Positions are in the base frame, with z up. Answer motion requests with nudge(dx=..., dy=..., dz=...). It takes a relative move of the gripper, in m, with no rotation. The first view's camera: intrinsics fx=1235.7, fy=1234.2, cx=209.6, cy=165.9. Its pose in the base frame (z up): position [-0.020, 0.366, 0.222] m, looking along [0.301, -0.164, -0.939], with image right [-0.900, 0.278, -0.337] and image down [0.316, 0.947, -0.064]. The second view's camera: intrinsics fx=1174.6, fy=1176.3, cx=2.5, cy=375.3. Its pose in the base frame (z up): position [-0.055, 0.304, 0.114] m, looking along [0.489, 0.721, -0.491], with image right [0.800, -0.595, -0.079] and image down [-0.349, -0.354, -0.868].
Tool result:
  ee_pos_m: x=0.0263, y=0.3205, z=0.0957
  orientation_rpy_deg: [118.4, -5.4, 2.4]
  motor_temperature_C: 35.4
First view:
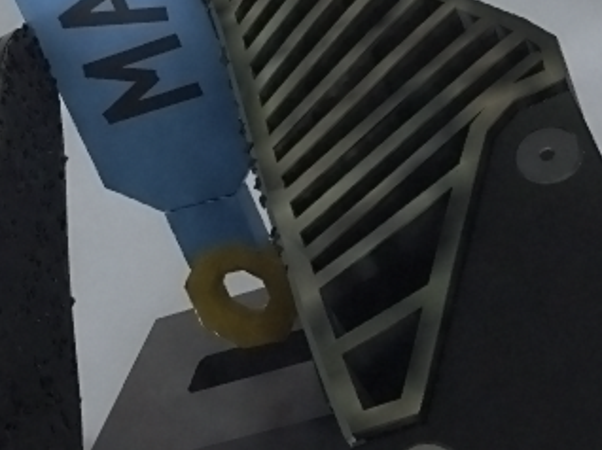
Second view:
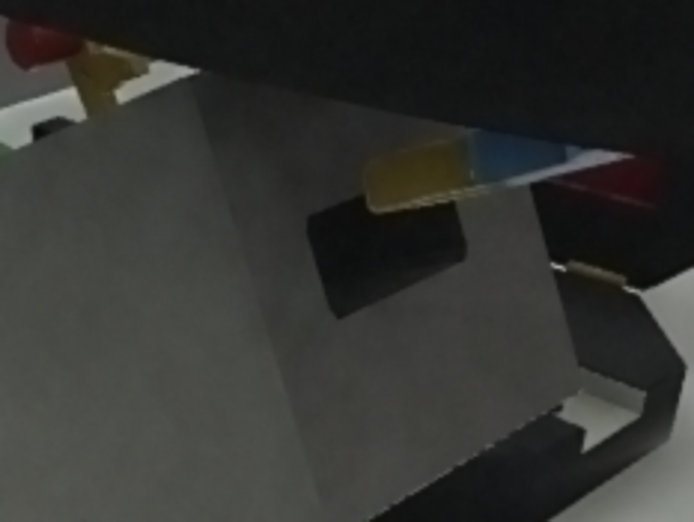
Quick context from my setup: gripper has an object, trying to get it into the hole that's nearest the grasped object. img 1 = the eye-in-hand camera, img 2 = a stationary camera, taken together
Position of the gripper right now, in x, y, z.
x=0.0263, y=0.3205, z=0.0957
